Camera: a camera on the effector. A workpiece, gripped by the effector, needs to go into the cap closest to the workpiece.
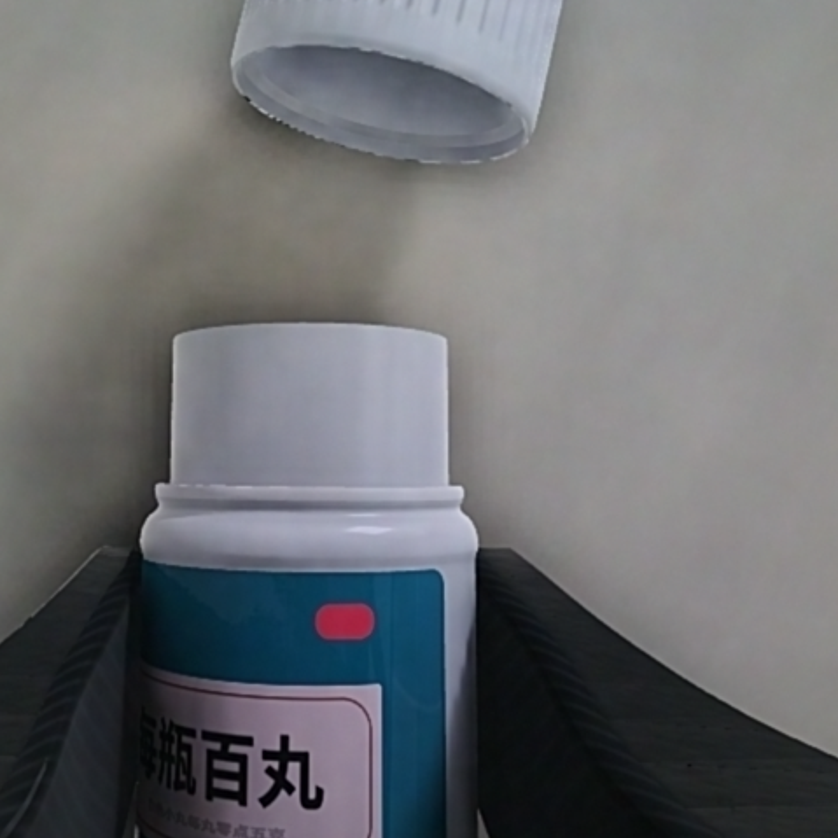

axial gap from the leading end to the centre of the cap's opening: 28 mm
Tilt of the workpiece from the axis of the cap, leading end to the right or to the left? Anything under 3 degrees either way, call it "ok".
left
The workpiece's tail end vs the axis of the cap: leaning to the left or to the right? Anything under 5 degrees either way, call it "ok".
right
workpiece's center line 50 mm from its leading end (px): [306, 808]
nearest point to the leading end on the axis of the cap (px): [323, 345]
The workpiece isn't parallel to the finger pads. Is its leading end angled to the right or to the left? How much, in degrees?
0 degrees
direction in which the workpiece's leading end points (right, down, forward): [0.01, -0.99, 0.13]
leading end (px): [310, 342]
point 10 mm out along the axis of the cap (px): [358, 192]
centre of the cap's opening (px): [378, 110]
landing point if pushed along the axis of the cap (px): [365, 106]
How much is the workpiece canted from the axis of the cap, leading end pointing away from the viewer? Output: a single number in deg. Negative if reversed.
1
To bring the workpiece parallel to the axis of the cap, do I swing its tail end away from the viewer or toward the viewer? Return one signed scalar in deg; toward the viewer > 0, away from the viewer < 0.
-1
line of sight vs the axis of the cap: 71 degrees
